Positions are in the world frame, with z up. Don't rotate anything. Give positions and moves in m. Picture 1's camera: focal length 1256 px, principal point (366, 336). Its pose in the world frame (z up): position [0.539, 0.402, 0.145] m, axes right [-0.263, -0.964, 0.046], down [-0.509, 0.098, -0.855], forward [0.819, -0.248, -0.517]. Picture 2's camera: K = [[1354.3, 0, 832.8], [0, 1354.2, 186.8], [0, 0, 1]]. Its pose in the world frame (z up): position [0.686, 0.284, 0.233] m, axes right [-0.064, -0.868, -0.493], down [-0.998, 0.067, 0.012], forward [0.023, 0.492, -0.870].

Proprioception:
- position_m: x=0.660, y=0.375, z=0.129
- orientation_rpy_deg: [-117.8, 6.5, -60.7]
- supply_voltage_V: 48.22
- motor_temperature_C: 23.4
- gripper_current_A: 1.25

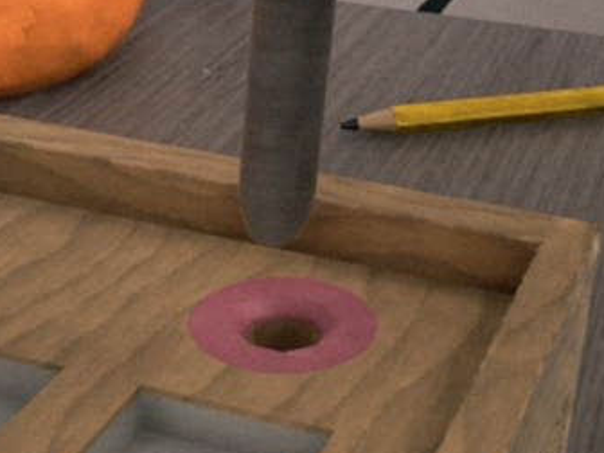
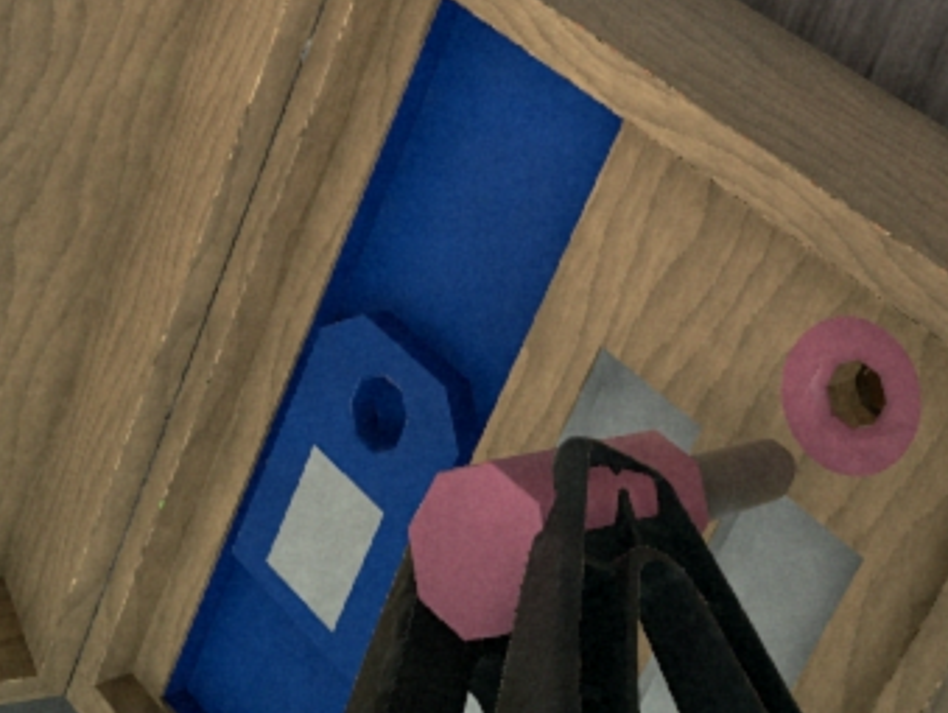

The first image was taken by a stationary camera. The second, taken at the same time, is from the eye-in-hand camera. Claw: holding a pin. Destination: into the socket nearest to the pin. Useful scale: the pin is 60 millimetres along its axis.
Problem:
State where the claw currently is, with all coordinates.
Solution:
x=0.660, y=0.375, z=0.129
